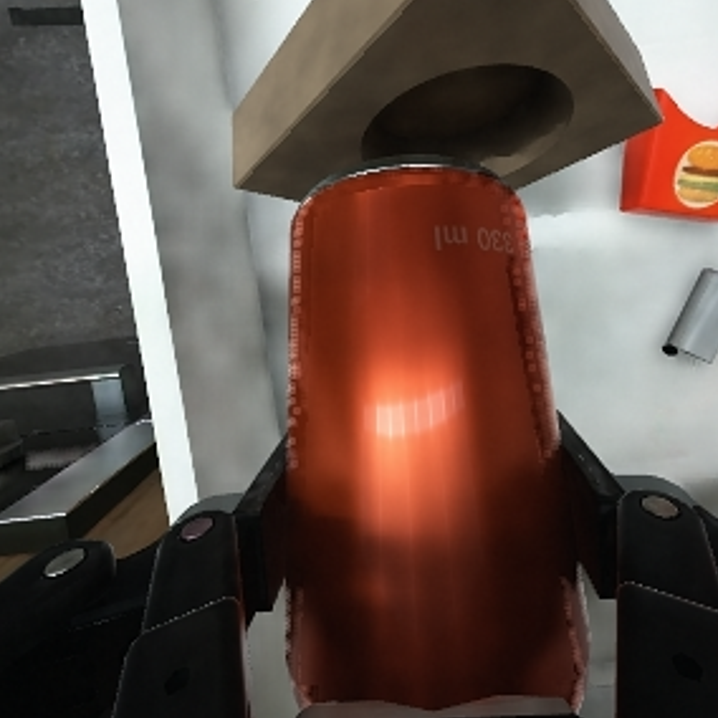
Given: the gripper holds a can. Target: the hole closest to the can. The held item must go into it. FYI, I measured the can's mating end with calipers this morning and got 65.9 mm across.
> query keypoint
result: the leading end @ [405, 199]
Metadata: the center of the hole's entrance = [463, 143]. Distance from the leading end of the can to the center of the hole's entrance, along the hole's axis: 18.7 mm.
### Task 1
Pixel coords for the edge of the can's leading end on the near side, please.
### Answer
[386, 151]
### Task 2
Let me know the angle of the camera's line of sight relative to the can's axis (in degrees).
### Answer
65.8°
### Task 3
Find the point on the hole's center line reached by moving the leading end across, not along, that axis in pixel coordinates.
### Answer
[473, 196]
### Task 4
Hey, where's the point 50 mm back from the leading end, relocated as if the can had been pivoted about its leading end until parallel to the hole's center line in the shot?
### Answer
[430, 372]
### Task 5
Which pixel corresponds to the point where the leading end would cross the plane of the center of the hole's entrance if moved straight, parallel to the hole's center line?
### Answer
[397, 144]
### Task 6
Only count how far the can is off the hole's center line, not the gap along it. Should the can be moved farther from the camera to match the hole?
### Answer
Yes
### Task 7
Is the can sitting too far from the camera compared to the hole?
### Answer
No
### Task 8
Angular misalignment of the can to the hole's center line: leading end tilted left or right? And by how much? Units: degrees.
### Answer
right, 3.6°
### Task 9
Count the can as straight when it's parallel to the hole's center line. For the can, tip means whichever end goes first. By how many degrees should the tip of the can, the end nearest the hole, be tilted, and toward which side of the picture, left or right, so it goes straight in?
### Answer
3.6° to the left
